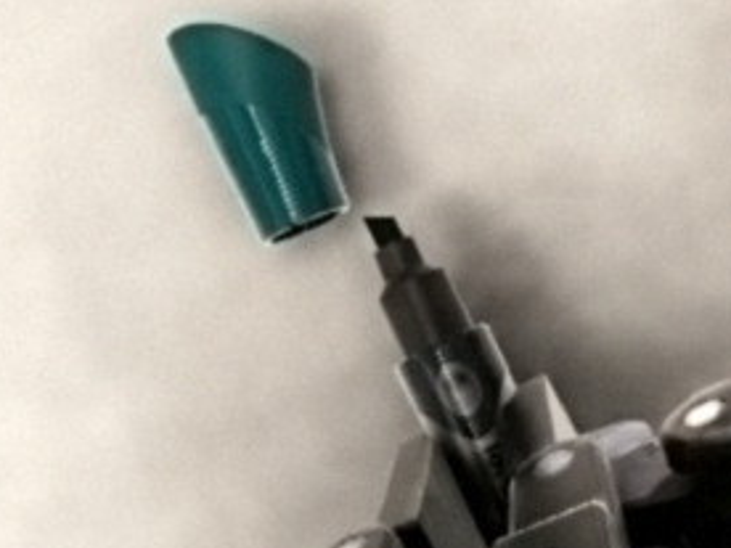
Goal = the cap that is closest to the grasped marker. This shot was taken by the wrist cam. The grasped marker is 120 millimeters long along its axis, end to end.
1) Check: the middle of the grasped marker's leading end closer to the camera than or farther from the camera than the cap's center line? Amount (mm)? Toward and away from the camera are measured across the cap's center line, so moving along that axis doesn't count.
Unclear from this view: somewhere between 19 mm closer and 3 mm closer. I'd look again from closer, or from another side.
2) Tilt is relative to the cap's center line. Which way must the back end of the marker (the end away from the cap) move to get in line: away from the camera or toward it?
Away from the camera
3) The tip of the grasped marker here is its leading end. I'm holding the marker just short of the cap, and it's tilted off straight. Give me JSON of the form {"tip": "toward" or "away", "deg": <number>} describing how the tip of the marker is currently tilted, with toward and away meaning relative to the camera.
{"tip": "away", "deg": 6}
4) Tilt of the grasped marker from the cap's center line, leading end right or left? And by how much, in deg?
2° left
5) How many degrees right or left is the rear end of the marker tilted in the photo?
2° right.
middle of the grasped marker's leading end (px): (372, 215)
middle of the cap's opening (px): (306, 226)
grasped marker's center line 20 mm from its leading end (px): (424, 324)
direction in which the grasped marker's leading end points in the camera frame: [-0.42, -0.90, 0.08]
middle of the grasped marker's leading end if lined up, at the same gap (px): (314, 243)
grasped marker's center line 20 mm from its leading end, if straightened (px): (420, 326)
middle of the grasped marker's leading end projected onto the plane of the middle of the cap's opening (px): (364, 197)
